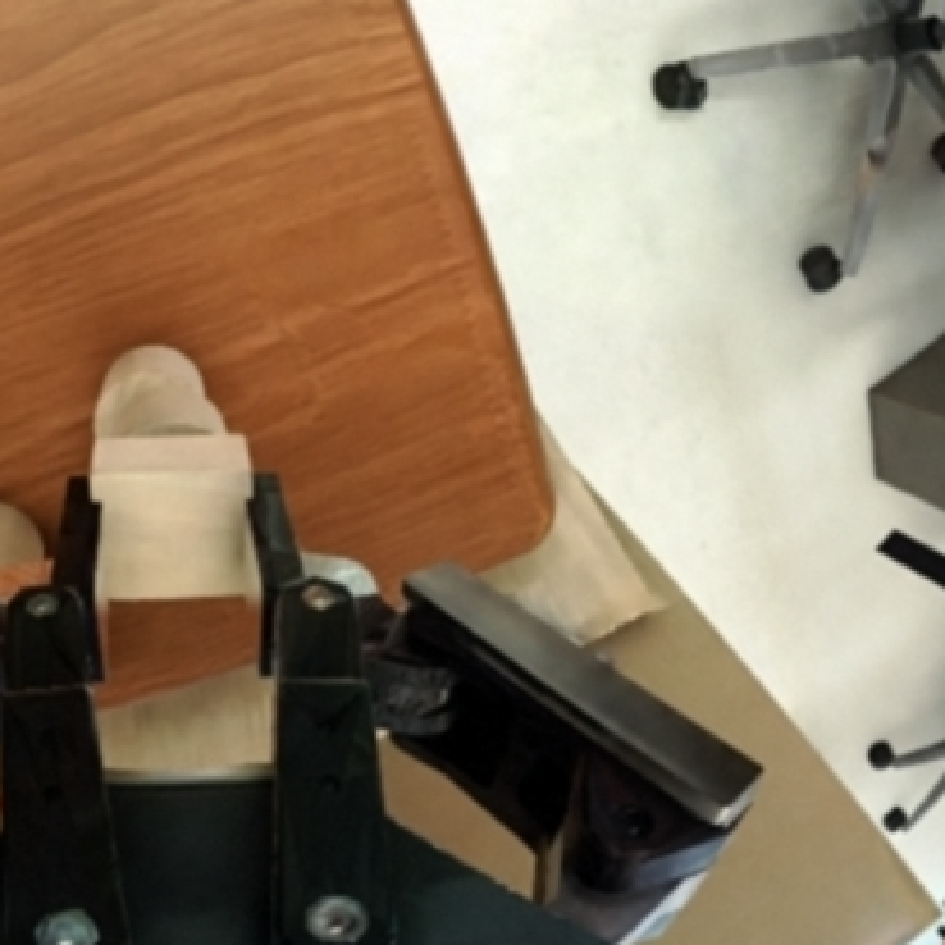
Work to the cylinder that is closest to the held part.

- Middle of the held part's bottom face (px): (172, 498)
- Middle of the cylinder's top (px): (171, 485)
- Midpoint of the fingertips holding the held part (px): (173, 515)
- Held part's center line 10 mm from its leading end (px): (173, 525)
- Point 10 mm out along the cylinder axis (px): (172, 503)
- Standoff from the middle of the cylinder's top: 8 mm
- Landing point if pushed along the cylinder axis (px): (172, 485)
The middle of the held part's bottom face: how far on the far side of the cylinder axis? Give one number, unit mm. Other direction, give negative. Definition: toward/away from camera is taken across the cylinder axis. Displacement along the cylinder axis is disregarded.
0
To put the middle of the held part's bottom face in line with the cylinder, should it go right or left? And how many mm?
0 mm
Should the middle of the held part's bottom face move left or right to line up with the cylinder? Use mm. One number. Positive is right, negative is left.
0
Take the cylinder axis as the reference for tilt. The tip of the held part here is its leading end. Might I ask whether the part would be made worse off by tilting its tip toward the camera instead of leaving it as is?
Yes
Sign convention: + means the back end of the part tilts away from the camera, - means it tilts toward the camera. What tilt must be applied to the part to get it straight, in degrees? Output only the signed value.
-9
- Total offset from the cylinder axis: 0 mm
